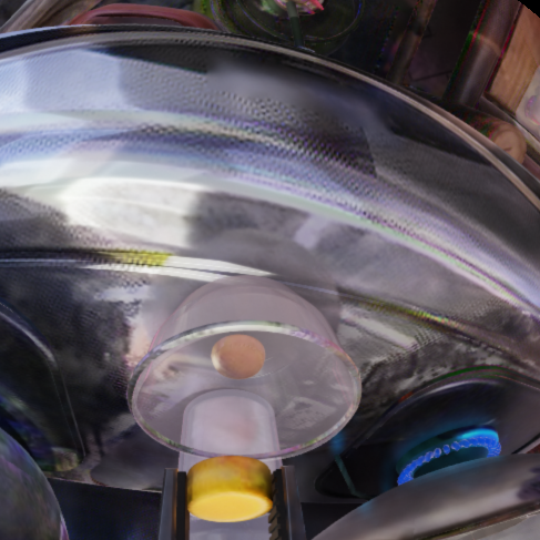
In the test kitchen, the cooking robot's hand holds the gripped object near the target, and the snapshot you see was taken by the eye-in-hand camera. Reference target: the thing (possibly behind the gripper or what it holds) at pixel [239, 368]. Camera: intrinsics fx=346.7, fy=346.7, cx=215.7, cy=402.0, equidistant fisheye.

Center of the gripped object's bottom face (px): (228, 474)
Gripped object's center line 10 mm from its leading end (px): (229, 498)
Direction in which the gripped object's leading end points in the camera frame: [0.01, -0.77, 0.63]
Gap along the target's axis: 46 mm
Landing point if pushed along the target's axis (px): (228, 378)
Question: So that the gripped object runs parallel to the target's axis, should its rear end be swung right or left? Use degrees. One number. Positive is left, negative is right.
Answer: 1
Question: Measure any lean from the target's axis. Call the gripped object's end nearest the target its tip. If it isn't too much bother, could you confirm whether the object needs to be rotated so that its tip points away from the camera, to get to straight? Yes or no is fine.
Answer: No
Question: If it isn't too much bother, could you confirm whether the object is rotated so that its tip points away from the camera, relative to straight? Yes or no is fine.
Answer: Yes
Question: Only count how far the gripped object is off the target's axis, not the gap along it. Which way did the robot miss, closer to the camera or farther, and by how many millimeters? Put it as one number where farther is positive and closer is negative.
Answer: +7 mm
